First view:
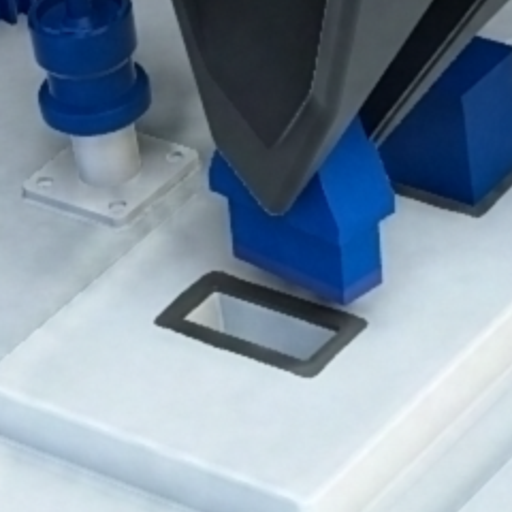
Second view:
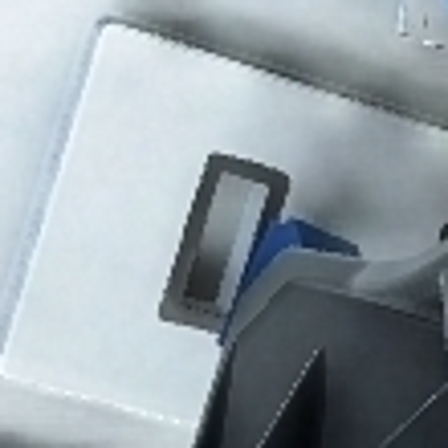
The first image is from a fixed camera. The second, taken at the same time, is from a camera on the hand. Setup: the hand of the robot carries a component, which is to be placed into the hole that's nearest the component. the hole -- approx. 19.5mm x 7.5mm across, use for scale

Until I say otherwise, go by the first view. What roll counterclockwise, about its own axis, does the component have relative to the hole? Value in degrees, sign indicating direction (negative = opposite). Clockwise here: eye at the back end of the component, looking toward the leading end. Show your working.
Across its leading end, its midline runs from [288, 281] to [326, 257]
Matched to the hole, that would run from [290, 282] to [323, 256]
So it's rolled about 7° clockwise
Answer: -7
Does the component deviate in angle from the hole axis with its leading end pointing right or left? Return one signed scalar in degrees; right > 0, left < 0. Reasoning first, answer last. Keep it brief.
Leading end at [307, 269]
10 mm back along its center line: [301, 196]
If it were straight, that would be at [297, 200]
The difference has a component of 4.6 px right
At about 8.52 px/mm, that's 4.6 / 8.52 = 0.5 mm
Its back end leans asin(0.5 / 10) = 3° that way, so its leading end points left
Answer: -3
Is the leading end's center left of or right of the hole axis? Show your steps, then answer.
Leading end at [307, 269], hole at [259, 322]
Gap along the axis ≈ 5.3 mm
Pushed straight in, it lands at [312, 304]
Its miss has a component of 55.5 px right
Scale that way ≈ 8.34 px/mm
Offset = 55.5 / 8.34 = 6.7 mm
Answer: Right
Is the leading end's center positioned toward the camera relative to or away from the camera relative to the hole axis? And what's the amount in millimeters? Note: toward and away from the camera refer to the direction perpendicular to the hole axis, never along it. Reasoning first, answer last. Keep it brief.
The first view: leading end at [307, 269], hole at [259, 322]
The second view: leading end at [265, 289], hole at [225, 245]
Let g be the gap along the axis, d the offset away from the first view's camera, and s the offset to the right in the first view
s ≈ 6.7 mm
In the first view it looks 5.3 mm out along the axis: 0.81 g + 0.58 d - 0.01 s = 5.3
In the second view it looks 1.4 mm across the axis (down is positive): -0.89 d + 0.47 s = 1.4
Solving: g = 5.2 mm, d = 2.0 mm
Answer: Away, 2.0 mm
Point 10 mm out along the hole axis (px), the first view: [248, 254]
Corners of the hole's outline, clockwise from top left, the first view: [176, 317], [214, 284], [343, 327], [306, 361]
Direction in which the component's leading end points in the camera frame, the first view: [0.09, 0.81, 0.58]
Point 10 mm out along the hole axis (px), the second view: [240, 257]
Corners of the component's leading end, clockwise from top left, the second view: [272, 217], [314, 236], [258, 360], [215, 343]
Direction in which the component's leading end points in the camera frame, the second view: [-0.29, -0.14, 0.95]
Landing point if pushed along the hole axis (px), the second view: [256, 282]
